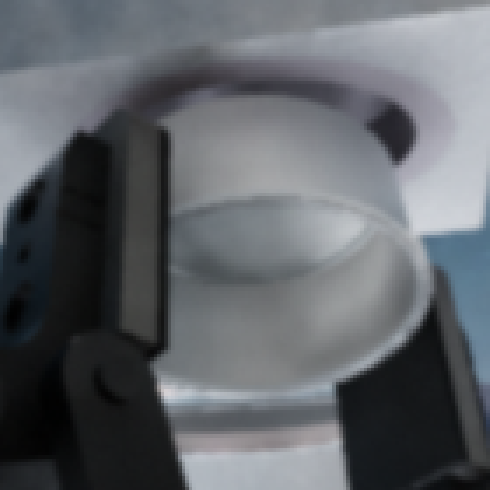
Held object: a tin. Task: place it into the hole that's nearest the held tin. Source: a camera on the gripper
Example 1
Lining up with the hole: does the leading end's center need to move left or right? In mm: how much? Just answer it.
3 mm right
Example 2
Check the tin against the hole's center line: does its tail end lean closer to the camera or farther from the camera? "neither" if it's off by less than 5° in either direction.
closer
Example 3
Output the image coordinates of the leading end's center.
(250,196)
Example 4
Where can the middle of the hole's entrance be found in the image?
(262,152)
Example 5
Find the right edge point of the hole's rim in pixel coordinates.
(415,140)
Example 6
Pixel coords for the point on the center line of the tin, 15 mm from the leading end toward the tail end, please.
(257,273)
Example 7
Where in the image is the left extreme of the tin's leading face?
(103,209)
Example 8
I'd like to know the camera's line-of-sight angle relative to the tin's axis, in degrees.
50
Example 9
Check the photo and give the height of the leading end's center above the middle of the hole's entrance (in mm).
7
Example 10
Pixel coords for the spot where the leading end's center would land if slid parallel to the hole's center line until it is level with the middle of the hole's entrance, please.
(247,155)
